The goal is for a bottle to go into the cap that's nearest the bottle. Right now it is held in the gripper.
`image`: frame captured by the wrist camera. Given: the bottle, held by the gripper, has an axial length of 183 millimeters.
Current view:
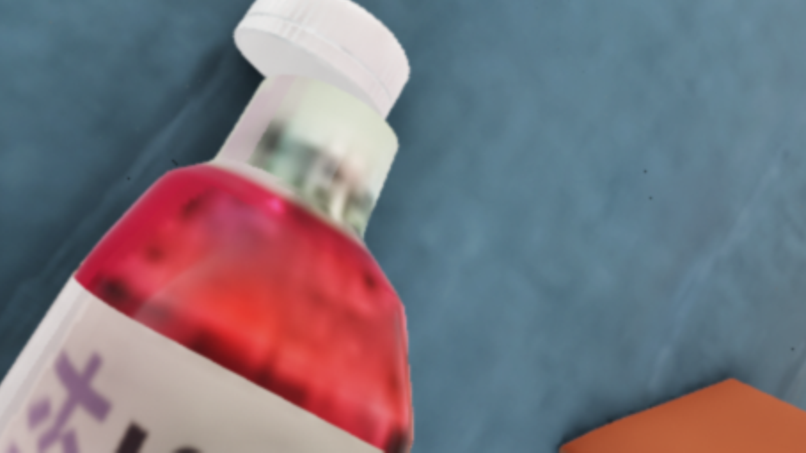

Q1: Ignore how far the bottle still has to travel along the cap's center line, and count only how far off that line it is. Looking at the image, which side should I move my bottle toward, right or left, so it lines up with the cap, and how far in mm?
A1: Left, 9 mm

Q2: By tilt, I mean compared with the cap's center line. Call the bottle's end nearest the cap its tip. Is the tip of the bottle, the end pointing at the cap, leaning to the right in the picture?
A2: No

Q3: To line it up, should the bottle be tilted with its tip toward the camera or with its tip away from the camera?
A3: Tilt it 10° with its tip toward the camera.
